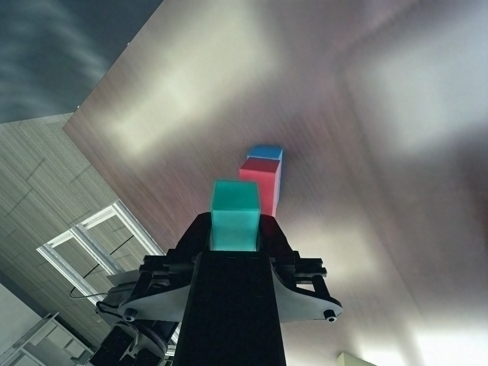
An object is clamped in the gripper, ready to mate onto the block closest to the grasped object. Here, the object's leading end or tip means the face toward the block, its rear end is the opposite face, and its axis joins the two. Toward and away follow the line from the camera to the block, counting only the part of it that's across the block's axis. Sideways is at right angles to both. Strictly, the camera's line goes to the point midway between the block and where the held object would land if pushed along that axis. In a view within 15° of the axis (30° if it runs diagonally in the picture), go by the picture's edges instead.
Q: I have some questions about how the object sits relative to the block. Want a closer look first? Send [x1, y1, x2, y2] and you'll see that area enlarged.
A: [180, 130, 320, 270]
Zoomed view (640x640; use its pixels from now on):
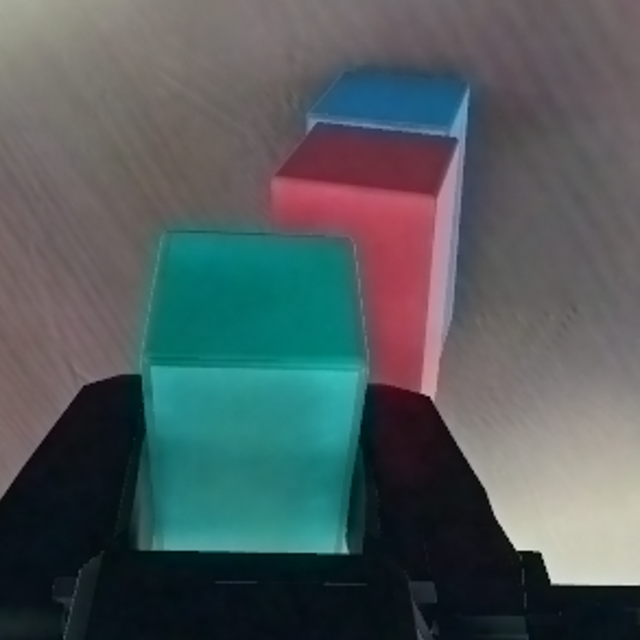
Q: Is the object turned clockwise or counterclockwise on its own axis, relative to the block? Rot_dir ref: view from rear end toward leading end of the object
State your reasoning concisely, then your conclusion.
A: Across its leading end, its midline runs from (169, 363) to (340, 367)
Matched to the block, that would run from (169, 367) to (340, 363)
So it's rolled about 4° clockwise
=> clockwise
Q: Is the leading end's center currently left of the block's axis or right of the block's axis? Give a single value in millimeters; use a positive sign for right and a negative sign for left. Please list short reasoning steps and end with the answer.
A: Leading end at (255, 365), block at (346, 334)
Gap along the axis ≈ 14.6 mm
Pushed straight on, it lands at (281, 320)
Its miss has a component of 64.3 px left
Scale that way ≈ 5.46 px/mm
Offset = 64.3 / 5.46 = 11.8 mm
=> -11.8
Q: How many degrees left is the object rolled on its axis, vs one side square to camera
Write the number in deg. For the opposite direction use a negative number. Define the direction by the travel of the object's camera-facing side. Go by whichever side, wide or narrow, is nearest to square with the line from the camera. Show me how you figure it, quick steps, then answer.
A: Across its leading end, its midline runs from (169, 363) to (340, 367)
Square to the camera, that would run from (169, 363) to (340, 367)
So it's rolled about 0°
=> 0
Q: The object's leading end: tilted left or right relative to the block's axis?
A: left
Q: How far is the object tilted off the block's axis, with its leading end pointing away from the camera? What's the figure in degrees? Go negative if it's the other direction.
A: -3
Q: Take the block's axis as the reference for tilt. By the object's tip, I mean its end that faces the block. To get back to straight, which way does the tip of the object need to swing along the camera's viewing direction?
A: Away from the camera
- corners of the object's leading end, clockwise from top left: (161, 226), (355, 231), (328, 474), (175, 471)
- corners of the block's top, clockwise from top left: (269, 174), (440, 197), (414, 476), (271, 445)
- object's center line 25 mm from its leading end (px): (251, 486)
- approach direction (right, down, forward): [0.30, -0.45, 0.84]
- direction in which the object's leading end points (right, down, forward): [-0.01, -0.63, 0.78]
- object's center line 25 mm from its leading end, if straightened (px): (198, 460)
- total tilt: 21°
